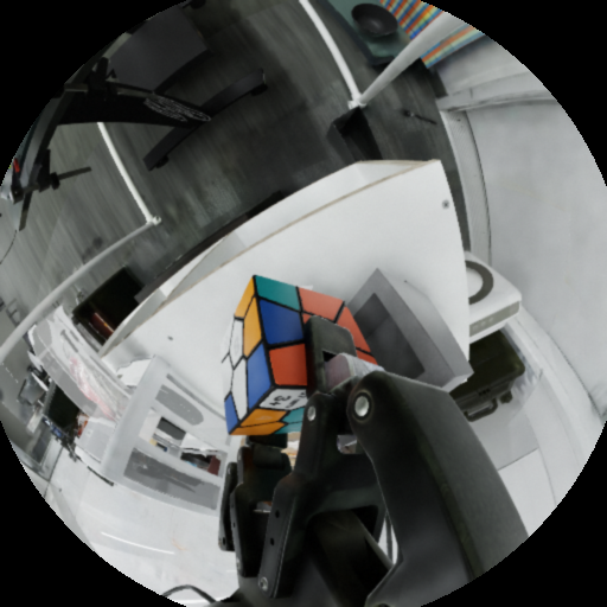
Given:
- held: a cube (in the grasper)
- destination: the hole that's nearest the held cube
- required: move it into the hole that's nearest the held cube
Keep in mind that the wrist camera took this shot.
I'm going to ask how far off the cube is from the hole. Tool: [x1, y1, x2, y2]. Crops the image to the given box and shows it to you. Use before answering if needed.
[120, 220, 420, 520]
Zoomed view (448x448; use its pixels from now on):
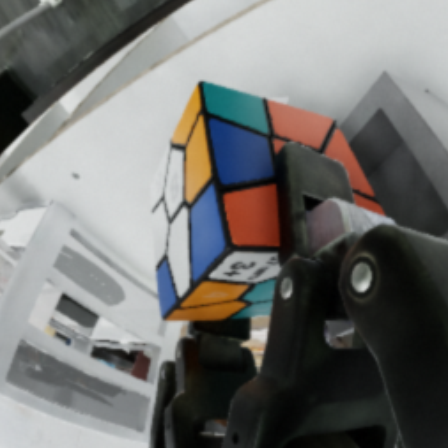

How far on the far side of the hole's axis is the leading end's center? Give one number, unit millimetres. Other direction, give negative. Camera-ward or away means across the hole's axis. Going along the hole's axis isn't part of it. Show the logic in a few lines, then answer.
Leading end at (318, 218), hole at (366, 206)
Gap along the axis ≈ 24.2 mm
Pushed straight in, it lands at (359, 220)
Its miss has a component of 5.7 px farther from the camera
Scale that way ≈ 1.7 px/mm
Offset = 5.7 / 1.7 = 3.4 mm
Answer: 3.4

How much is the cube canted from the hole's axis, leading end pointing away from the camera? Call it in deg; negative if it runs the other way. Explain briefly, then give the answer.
If it were straight, the cube would be seen about 49° from end-on
It's seen about 49° from end-on
Its back end leans 49 - 49 = 0°
Answer: 0

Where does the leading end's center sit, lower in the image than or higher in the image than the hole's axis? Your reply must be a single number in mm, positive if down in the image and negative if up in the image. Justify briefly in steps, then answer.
Leading end at (318, 218), hole at (366, 206)
Gap along the axis ≈ 24.2 mm
Pushed straight in, it lands at (359, 220)
Its miss has a component of 14.0 px down in the image
Scale that way ≈ 2.27 px/mm
Offset = 14.0 / 2.27 = 6.2 mm
Answer: 6.2

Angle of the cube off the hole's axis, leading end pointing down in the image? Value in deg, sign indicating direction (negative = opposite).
0

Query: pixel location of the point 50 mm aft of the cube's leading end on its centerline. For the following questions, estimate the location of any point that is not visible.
(197, 209)
